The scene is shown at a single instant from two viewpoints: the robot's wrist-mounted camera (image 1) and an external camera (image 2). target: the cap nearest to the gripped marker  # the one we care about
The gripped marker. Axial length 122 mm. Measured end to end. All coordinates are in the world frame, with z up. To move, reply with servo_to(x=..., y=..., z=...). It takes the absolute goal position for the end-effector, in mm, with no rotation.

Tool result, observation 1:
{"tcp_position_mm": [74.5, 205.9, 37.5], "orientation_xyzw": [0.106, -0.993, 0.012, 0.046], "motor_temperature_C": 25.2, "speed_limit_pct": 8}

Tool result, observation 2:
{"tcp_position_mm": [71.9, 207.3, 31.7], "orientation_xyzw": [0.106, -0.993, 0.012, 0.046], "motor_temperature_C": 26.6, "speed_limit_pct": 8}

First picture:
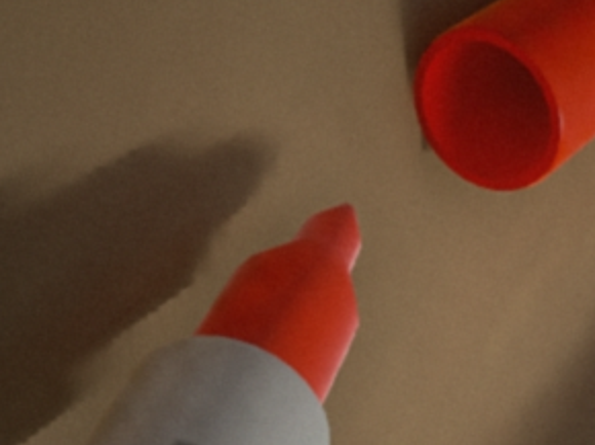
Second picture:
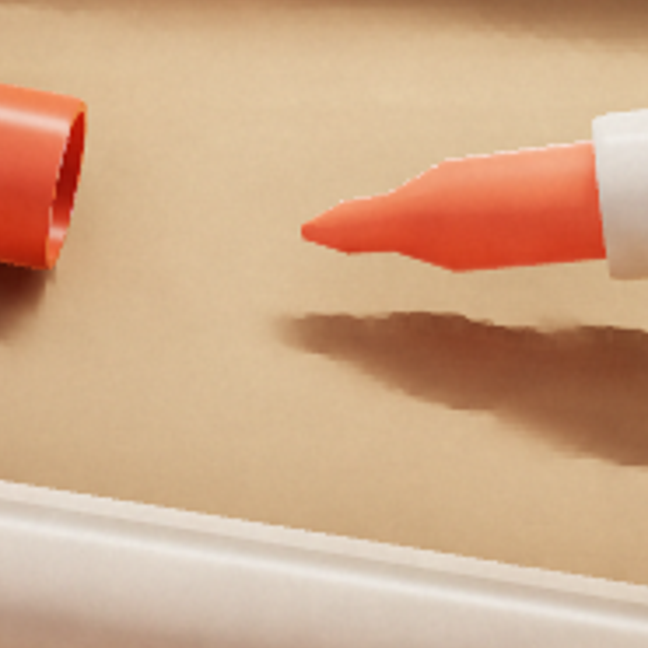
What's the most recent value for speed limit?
8%

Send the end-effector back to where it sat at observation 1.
servo_to(x=74.5, y=205.9, z=37.5)

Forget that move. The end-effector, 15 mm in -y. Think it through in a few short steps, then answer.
Now at [71.9, 207.3, 31.7]
Move by [0.0, -15.0, 0.0]
x: 71.9 + 0.0 = 71.9
y: 207.3 - 15.0 = 192.3
z: 31.7 + 0.0 = 31.7
So: servo_to(x=71.9, y=192.3, z=31.7)
